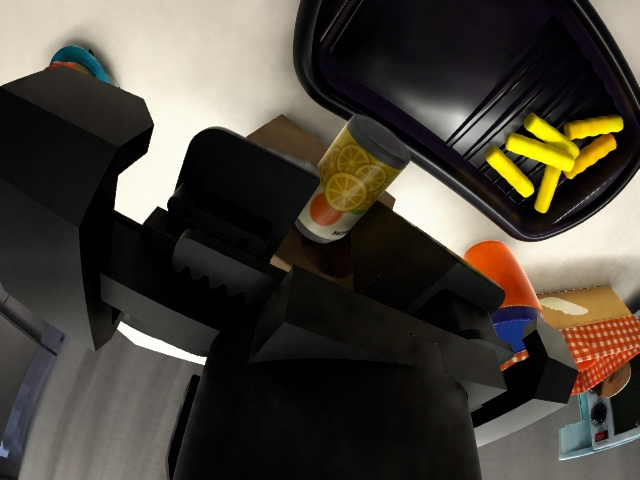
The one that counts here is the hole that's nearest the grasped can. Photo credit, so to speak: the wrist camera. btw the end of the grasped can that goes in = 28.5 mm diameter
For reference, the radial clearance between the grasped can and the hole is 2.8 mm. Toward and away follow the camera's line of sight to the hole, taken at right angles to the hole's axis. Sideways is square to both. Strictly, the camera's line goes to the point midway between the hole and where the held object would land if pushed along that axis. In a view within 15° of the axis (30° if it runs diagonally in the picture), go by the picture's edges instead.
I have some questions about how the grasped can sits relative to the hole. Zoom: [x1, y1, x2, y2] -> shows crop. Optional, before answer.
[170, 30, 430, 290]
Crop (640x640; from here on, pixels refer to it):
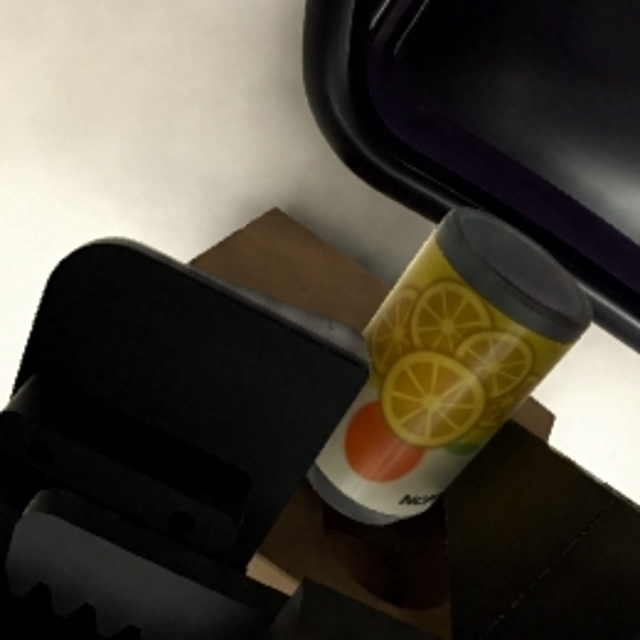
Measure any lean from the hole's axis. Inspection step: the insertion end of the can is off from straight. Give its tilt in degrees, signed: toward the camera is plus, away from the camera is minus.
5°
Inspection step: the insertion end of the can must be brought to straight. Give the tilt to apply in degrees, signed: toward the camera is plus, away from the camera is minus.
-5°
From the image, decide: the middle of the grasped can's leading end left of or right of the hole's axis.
Left
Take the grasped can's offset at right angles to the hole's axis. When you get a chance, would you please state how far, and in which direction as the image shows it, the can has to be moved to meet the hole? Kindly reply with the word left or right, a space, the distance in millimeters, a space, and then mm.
right 14 mm
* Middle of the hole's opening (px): x=398, y=534
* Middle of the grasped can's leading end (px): x=356, y=476
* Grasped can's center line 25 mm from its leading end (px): x=428, y=384
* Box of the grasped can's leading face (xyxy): [299, 429, 409, 527]
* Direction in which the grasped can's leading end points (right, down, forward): [-0.50, 0.59, 0.63]
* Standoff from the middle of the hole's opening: 7 mm
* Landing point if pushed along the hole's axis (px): x=338, y=496
